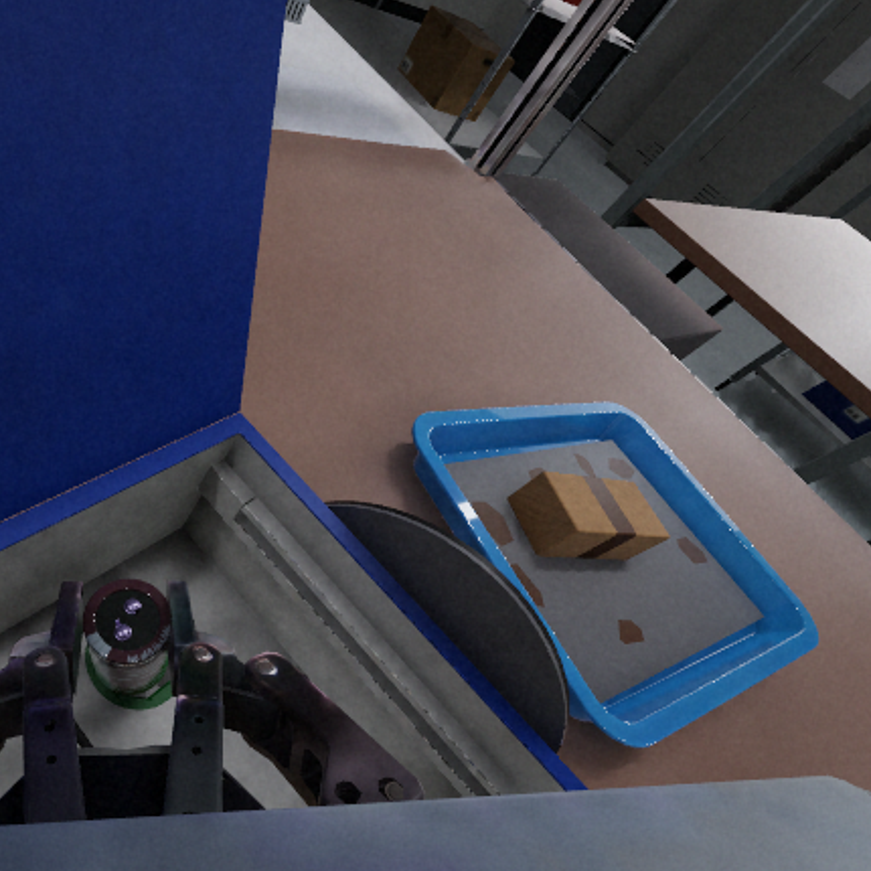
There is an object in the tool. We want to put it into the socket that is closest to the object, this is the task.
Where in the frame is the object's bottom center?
(131, 658)

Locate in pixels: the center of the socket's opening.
(136, 657)

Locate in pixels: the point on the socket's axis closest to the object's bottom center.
(140, 652)

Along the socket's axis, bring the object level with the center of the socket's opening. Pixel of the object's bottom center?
(127, 663)

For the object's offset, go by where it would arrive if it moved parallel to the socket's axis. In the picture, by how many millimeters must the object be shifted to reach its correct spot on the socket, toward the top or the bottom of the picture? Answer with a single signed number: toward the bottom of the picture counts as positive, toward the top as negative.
-2.8 mm

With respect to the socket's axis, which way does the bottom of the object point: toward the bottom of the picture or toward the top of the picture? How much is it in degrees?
3° up

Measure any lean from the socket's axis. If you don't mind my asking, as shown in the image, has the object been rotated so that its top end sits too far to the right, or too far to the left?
Its top end sits 15° too far to the left.

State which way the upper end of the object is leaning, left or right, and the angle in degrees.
Left, 15 degrees
